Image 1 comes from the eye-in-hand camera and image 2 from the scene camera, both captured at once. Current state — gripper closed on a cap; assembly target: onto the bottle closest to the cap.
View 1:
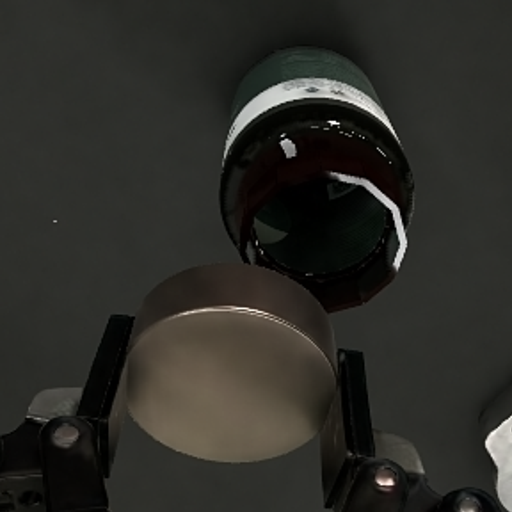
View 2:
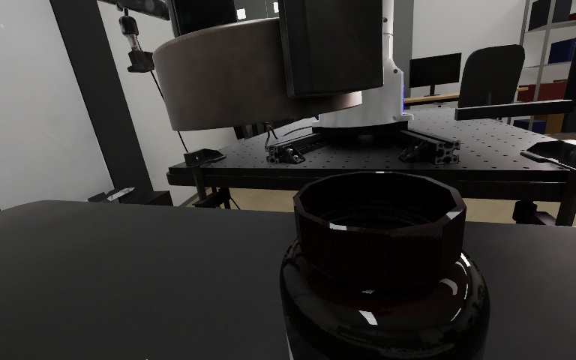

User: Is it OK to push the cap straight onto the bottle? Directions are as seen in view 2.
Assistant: No. Shift the cap 29.1 mm right and 3.0 mm towards the camera. Then push it straight on.
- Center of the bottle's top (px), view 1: (323, 247)
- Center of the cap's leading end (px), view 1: (232, 346)
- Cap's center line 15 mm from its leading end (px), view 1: (228, 386)
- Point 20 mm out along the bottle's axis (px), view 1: (328, 288)
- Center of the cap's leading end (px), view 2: (268, 115)
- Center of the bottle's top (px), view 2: (370, 193)
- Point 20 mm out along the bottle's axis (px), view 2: (369, 127)
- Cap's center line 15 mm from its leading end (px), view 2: (260, 61)
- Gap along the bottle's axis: 26.3 mm
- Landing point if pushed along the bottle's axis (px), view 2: (279, 195)
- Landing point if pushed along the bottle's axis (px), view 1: (236, 289)
